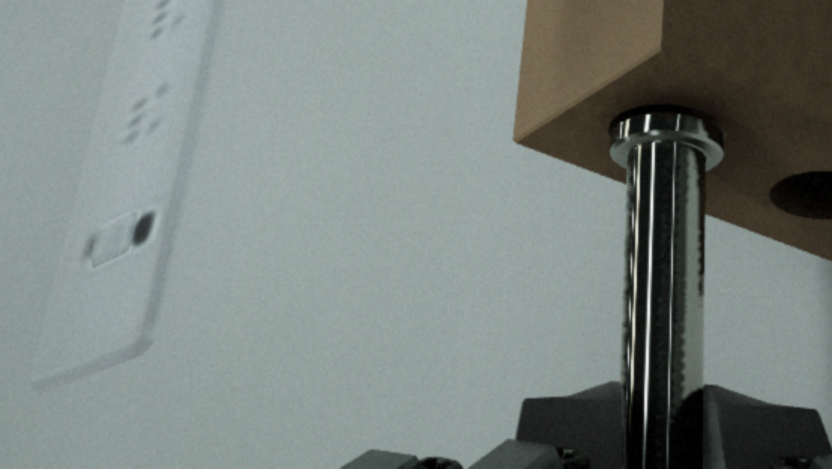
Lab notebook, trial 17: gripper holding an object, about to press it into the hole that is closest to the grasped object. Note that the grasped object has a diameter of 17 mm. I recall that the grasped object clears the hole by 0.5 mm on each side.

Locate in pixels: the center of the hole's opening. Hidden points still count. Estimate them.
x=667, y=132
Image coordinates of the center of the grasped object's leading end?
x=667, y=134
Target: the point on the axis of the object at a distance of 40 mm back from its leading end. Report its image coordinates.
x=661, y=397
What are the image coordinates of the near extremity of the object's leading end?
x=668, y=110
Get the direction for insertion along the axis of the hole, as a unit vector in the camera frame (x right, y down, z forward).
[0.06, -0.85, 0.52]
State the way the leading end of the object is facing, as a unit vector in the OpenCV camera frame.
[0.03, -0.88, 0.46]
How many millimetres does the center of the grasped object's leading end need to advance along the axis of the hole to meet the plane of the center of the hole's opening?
2.4 mm
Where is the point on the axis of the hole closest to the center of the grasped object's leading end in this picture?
x=666, y=146
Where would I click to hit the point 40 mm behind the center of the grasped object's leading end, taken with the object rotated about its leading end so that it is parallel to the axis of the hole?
x=654, y=392
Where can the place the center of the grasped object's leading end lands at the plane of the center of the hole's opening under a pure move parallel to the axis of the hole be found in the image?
x=667, y=120
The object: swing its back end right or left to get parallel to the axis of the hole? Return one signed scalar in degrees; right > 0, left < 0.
-1
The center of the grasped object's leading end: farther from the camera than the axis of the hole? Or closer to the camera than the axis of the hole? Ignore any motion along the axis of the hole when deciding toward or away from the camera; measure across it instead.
Closer
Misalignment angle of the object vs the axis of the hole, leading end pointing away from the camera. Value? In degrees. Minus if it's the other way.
-4
